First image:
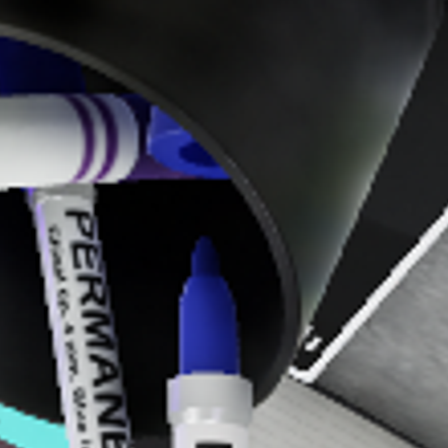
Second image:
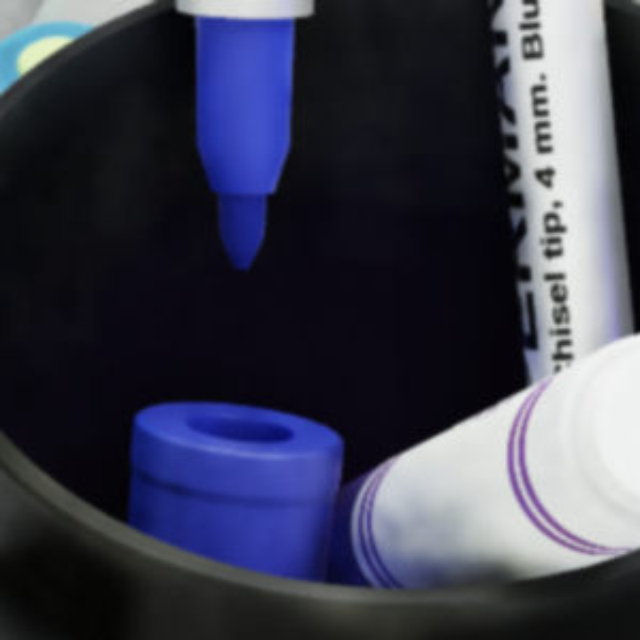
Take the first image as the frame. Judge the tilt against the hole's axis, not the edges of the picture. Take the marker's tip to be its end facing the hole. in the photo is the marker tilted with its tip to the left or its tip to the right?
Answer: left
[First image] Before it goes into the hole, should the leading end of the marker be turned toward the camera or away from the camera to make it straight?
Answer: toward
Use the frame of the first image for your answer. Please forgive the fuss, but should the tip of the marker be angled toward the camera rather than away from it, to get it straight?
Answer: Yes
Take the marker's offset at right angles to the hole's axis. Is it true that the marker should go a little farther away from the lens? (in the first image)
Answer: Yes
